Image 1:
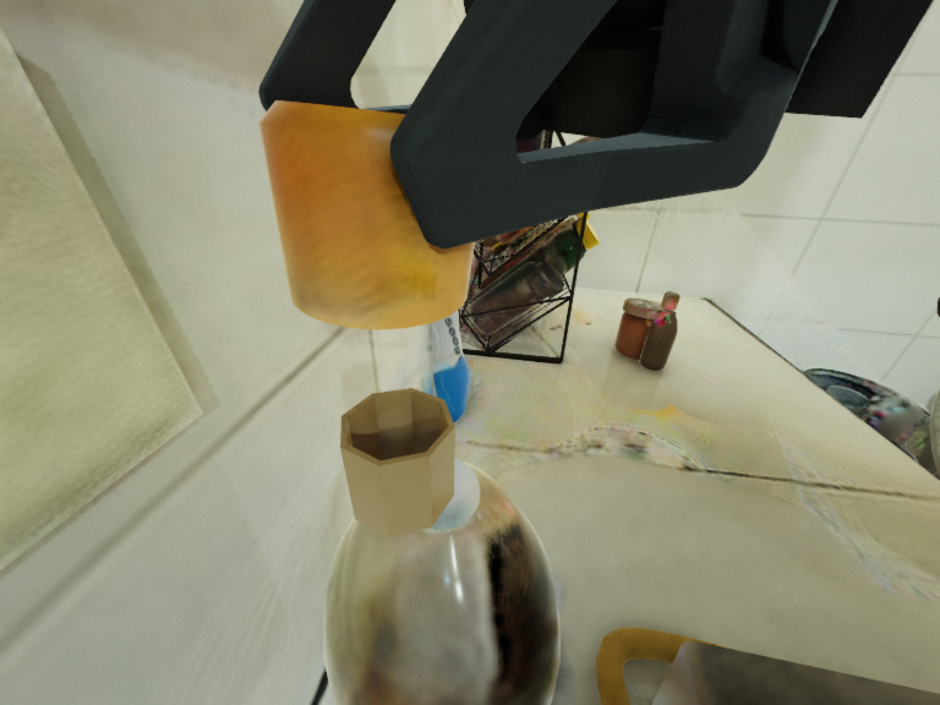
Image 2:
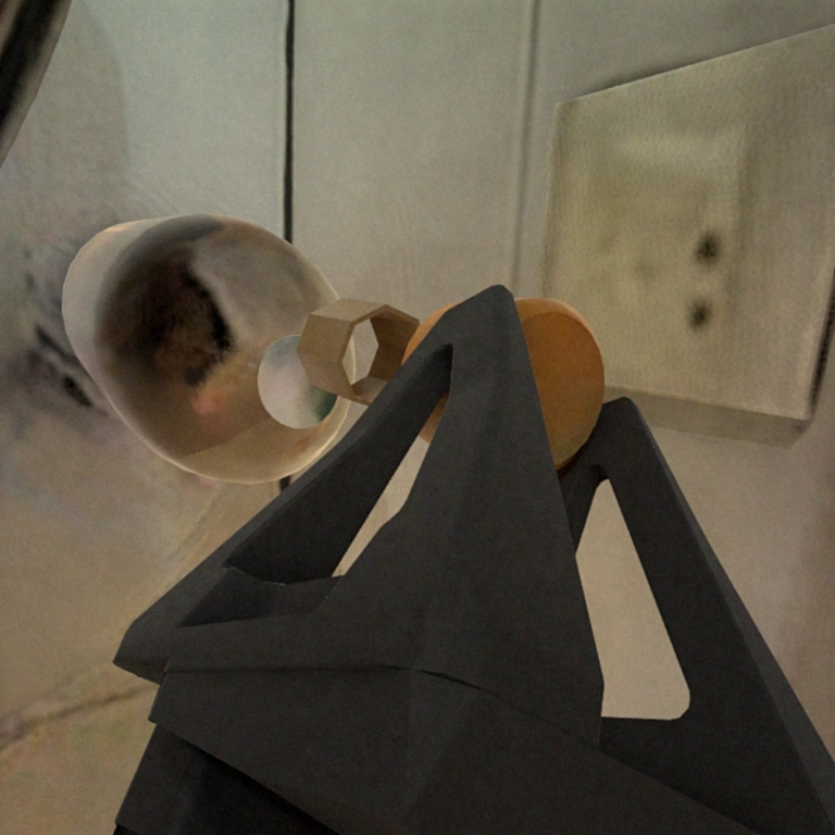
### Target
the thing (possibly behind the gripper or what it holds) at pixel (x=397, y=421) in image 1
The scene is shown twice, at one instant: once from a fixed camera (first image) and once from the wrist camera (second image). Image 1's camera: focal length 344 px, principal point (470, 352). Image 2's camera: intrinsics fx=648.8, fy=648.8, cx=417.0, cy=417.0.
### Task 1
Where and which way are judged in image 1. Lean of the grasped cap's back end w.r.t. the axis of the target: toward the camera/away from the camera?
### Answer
Toward
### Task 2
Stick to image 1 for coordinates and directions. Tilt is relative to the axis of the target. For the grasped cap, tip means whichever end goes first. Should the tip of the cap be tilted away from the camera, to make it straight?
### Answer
No
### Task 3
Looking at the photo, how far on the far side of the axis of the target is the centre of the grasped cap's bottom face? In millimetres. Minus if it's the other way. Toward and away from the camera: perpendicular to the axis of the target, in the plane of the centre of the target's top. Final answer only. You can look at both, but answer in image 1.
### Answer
0.0
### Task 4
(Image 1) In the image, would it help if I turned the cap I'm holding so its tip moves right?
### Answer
Yes
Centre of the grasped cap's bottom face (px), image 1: (383, 287)
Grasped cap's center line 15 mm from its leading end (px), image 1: (380, 207)
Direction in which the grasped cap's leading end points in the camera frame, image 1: [-0.09, 0.84, 0.54]
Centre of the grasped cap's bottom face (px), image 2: (466, 378)
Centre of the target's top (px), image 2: (385, 358)
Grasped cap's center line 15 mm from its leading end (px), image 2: (507, 387)
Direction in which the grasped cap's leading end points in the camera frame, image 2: [-0.49, -0.16, 0.85]
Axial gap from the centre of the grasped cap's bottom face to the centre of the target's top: 34.4 mm
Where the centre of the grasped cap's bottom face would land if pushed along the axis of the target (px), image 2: (386, 358)
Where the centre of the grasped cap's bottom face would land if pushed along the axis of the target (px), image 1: (396, 421)
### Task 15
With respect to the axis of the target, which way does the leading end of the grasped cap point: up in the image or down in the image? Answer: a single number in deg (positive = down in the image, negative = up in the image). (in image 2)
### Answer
2
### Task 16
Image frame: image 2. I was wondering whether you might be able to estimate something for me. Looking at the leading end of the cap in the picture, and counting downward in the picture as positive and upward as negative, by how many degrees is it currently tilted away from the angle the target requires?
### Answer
+2°
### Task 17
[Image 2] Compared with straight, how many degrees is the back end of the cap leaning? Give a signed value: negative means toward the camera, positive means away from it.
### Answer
-4°
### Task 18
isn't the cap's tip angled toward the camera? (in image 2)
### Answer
no
